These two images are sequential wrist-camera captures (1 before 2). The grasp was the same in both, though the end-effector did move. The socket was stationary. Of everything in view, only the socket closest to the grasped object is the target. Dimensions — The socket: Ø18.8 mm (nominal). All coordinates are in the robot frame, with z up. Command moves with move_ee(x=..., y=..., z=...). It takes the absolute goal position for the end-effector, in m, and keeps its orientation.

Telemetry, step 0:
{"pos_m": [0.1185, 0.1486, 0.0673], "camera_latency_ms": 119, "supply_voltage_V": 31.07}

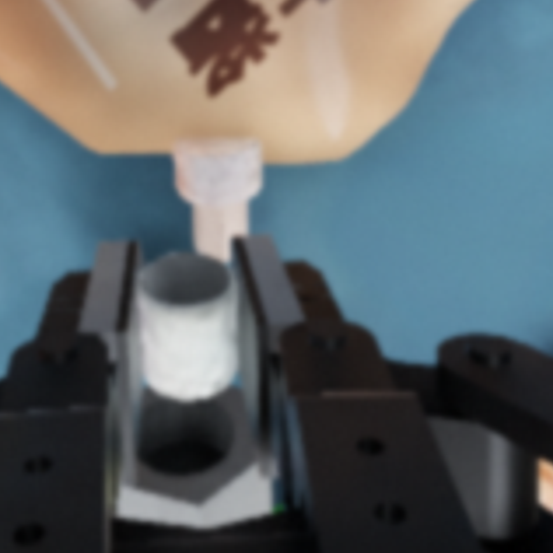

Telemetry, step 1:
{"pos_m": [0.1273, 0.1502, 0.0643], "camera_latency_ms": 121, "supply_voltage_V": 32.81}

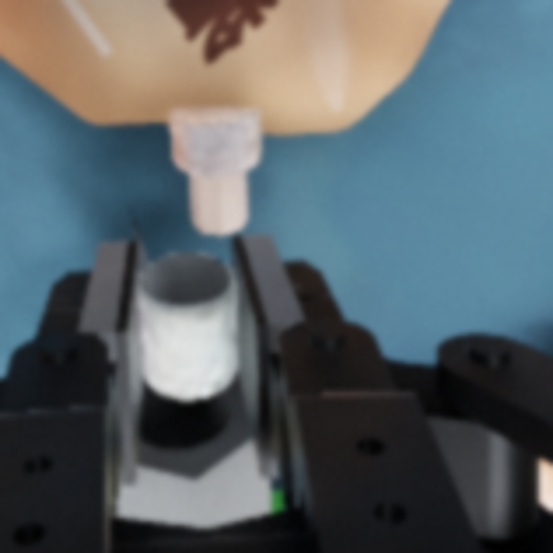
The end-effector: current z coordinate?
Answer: 0.0643
